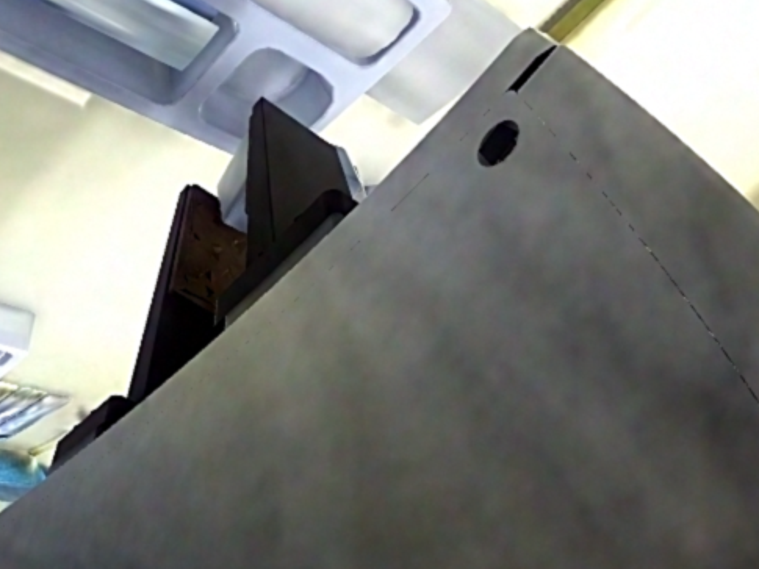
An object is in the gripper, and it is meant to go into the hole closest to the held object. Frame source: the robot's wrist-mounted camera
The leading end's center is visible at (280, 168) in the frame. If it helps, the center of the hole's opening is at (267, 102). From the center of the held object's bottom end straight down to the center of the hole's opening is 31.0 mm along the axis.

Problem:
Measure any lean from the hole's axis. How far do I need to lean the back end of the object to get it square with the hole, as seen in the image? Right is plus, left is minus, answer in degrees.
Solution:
-2.8°

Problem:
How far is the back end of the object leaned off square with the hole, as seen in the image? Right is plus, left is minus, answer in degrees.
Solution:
2.8°

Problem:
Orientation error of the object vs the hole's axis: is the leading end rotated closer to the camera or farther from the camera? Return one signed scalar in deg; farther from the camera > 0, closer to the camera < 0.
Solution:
10.9

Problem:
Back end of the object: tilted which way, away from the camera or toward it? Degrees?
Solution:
Toward the camera, 10.9°

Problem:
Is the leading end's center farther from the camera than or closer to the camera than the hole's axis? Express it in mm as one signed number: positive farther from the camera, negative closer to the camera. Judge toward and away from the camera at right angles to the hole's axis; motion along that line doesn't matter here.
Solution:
-3.0

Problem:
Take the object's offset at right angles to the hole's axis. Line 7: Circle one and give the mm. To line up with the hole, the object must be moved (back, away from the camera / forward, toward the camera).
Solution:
Back, away from the camera, 3.0 mm

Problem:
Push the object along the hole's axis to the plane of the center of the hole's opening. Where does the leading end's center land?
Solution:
(264, 96)

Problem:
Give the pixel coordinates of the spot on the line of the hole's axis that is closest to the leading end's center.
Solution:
(283, 174)
